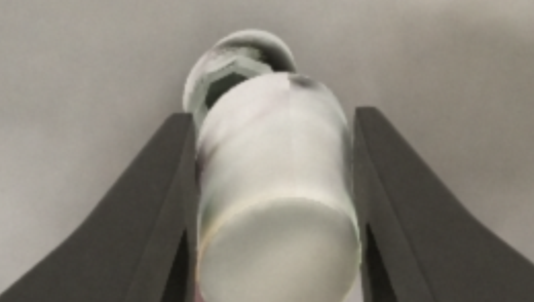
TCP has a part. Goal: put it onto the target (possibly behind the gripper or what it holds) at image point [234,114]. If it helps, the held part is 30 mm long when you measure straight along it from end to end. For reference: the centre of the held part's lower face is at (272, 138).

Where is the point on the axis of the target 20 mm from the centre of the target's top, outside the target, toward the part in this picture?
(228, 133)

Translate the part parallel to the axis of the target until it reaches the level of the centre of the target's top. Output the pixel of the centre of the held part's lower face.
(272, 114)

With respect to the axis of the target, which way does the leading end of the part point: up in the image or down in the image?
up

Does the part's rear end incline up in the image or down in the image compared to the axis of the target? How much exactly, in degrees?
down, 18 degrees

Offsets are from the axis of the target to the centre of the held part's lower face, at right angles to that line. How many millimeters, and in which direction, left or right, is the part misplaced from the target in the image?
6.5 mm, right

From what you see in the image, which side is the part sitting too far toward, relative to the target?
The right
